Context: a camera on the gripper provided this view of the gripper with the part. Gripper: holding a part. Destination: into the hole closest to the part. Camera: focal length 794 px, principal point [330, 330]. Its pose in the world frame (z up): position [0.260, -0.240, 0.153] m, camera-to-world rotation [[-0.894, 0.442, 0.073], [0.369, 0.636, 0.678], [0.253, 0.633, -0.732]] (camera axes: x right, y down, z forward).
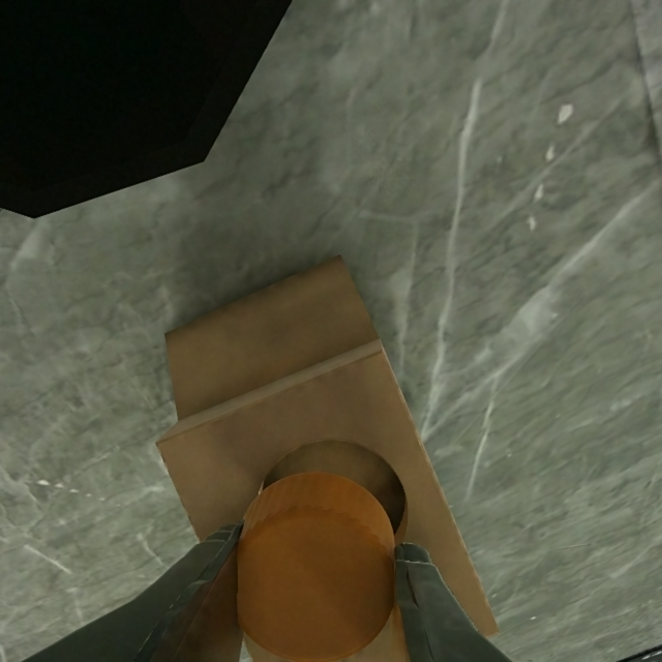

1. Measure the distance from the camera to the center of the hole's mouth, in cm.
15.7 cm
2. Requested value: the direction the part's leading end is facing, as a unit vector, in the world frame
[-0.04, 0.57, -0.82]
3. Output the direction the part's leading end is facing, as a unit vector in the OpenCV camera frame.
[0.04, -0.18, 0.98]
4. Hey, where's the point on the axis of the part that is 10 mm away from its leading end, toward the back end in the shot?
[312, 573]
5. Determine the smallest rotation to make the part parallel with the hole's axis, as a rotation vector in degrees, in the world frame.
[4, -2, -2]
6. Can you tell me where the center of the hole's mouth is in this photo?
[331, 513]
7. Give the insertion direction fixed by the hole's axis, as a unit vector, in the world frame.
[0.00, 0.63, -0.78]
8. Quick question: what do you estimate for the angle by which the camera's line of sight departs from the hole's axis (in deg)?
19°
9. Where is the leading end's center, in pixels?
[316, 546]
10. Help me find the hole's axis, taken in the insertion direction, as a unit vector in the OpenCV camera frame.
[0.03, -0.10, 0.99]
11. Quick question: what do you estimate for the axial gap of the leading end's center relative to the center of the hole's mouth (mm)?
10.4 mm
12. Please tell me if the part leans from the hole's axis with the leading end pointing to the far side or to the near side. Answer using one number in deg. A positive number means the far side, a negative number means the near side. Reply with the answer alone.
-5
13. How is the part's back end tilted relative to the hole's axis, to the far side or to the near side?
far side
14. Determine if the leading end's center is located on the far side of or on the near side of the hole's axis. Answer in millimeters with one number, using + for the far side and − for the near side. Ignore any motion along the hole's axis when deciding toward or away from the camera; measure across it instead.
2.9
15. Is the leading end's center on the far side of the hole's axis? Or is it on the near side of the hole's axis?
far side
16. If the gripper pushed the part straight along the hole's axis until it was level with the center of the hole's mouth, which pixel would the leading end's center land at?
[319, 526]
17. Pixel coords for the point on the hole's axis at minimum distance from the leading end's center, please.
[330, 532]
